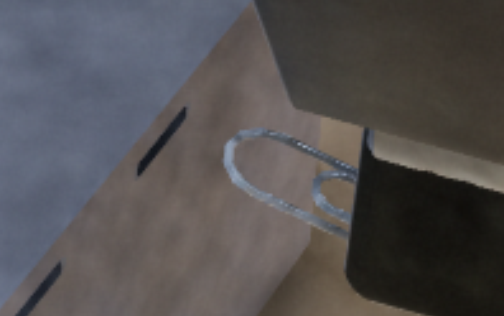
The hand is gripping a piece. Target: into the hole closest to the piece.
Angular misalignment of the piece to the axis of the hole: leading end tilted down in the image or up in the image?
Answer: up
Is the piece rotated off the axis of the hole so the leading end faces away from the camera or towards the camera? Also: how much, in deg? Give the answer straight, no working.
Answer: towards, 16°
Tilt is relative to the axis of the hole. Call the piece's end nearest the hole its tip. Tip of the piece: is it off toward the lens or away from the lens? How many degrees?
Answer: Toward the lens, 16°
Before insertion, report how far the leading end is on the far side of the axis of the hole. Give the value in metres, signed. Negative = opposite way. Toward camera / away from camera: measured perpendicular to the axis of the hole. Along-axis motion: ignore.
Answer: -0.0010
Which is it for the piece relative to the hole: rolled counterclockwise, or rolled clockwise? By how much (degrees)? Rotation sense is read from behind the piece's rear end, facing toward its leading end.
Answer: clockwise, 1°
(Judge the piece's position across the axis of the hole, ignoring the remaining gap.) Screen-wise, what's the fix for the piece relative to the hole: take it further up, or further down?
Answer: Take it further down on the screen.
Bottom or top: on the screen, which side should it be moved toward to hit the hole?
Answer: bottom
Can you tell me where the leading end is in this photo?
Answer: [225, 144]
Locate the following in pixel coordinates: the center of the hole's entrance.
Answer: [162, 140]
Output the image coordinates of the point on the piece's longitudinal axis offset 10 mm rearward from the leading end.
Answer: [308, 183]
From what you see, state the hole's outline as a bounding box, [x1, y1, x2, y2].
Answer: [137, 106, 186, 176]
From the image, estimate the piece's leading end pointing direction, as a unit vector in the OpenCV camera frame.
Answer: [-0.91, -0.42, -0.03]
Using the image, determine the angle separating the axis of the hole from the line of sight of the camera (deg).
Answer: 70°
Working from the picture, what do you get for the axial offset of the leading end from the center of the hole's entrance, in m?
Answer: 0.0073 m
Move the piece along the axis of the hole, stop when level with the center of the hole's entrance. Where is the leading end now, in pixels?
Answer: [165, 121]
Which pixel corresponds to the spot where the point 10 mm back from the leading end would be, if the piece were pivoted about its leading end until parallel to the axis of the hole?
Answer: [307, 175]
